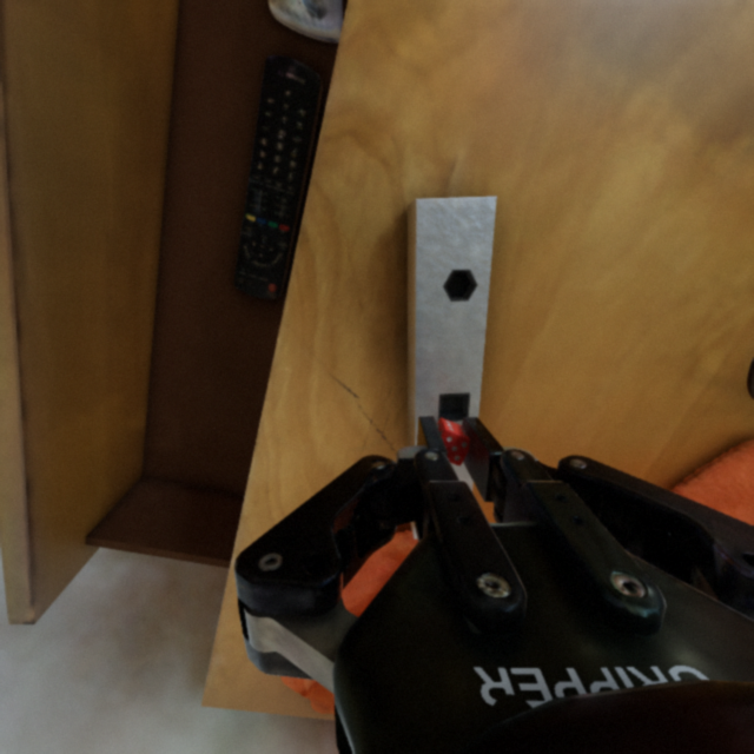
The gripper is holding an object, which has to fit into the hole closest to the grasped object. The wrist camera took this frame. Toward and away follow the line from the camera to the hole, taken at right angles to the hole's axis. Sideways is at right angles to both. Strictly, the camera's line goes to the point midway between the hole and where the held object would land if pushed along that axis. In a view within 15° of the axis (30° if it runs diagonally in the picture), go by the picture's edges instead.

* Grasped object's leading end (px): (447, 434)
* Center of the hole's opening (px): (454, 407)
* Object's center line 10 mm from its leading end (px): (451, 444)
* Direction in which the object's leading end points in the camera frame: [0.00, -0.29, 0.96]
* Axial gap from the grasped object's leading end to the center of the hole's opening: 20.2 mm
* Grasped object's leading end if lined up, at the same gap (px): (465, 426)
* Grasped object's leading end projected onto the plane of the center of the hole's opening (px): (438, 415)
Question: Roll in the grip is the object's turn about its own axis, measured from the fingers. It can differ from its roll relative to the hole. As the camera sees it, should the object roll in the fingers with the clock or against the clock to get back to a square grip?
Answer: against the clock
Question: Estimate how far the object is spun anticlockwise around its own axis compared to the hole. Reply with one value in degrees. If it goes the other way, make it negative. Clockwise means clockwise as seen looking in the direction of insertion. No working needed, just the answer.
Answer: -24.5
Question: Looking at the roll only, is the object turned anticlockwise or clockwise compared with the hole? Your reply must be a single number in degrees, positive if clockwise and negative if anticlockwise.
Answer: 24.5
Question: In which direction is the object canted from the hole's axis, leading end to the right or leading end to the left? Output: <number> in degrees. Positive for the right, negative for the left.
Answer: 0.7
